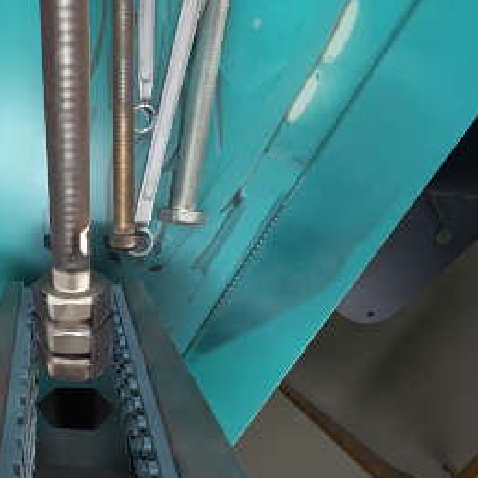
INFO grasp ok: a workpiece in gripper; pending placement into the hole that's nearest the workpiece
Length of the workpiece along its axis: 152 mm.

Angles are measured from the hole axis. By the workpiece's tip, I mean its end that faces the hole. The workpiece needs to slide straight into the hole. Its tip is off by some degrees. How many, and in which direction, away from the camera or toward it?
11.2 degrees, away from the camera.

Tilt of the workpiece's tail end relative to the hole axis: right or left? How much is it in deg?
0.2° left

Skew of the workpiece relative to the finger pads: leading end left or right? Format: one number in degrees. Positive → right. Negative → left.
-0.1
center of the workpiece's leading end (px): (73,359)
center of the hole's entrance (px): (74,406)
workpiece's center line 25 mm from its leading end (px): (71,274)
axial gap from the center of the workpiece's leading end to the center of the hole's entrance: 14 mm
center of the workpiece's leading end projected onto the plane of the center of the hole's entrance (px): (75,406)
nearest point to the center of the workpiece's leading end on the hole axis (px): (73,360)
